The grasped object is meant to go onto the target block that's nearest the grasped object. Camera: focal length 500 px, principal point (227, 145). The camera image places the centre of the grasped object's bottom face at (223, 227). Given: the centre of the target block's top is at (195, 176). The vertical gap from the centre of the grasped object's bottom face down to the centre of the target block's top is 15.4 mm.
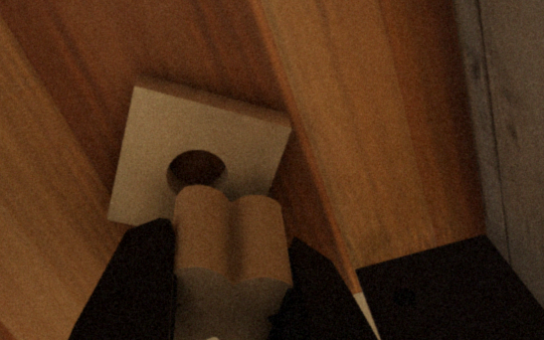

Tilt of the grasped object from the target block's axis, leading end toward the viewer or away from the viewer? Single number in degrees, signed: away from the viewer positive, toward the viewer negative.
-5
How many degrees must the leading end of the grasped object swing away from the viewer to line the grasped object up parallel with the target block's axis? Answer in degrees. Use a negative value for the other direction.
5
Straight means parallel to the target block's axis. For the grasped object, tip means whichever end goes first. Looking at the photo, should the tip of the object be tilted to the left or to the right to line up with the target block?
To the left.
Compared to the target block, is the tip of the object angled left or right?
Right.
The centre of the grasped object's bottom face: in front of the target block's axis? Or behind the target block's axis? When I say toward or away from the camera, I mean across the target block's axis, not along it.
Behind
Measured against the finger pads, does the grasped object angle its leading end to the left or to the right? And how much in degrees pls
0°
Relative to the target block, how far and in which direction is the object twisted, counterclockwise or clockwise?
It's twisted 3° counterclockwise.
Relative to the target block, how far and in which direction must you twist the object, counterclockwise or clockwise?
Twist it 3° clockwise.
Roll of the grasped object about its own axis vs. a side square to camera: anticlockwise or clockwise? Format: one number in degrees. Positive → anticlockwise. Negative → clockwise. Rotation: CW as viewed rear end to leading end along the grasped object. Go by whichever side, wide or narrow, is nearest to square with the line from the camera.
-13
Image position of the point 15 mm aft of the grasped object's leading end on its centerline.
(223, 271)
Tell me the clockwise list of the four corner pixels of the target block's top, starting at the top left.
(133, 85), (295, 125), (246, 251), (104, 223)
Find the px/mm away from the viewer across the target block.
3.1
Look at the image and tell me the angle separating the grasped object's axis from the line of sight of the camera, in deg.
43
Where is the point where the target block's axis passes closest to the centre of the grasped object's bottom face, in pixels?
(195, 209)
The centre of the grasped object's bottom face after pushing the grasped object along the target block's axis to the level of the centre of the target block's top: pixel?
(221, 193)
